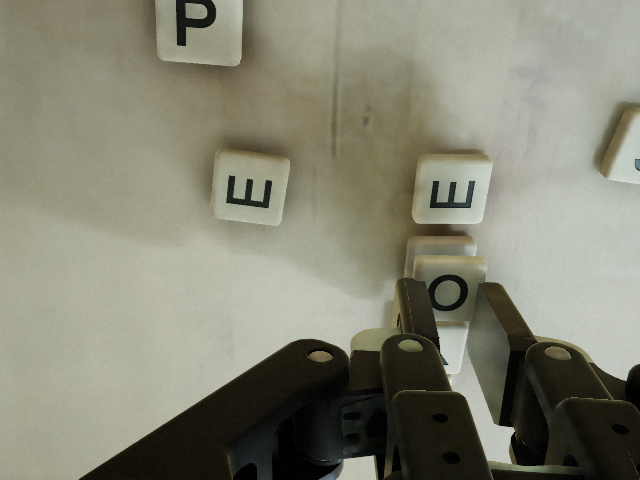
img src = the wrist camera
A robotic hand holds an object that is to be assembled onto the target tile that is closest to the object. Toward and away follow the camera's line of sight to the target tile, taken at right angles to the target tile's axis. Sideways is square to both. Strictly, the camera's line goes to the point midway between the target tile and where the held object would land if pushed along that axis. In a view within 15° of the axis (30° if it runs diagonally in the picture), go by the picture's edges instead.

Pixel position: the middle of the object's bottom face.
(445, 284)
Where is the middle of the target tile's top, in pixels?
(440, 272)
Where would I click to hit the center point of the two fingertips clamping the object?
(444, 311)
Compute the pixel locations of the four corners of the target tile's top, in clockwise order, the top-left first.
(410, 243), (478, 243), (468, 299), (403, 299)
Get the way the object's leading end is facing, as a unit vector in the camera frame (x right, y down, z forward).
[0.00, -0.47, 0.88]
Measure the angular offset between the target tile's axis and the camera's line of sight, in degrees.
36
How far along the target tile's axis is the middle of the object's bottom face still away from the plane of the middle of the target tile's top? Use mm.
6 mm
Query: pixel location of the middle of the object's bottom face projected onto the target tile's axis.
(445, 285)
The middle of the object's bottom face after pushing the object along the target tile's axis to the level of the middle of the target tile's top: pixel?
(440, 272)
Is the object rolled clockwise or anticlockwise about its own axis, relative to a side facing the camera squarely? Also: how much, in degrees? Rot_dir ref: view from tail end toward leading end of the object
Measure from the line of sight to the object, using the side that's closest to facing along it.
22 deg clockwise
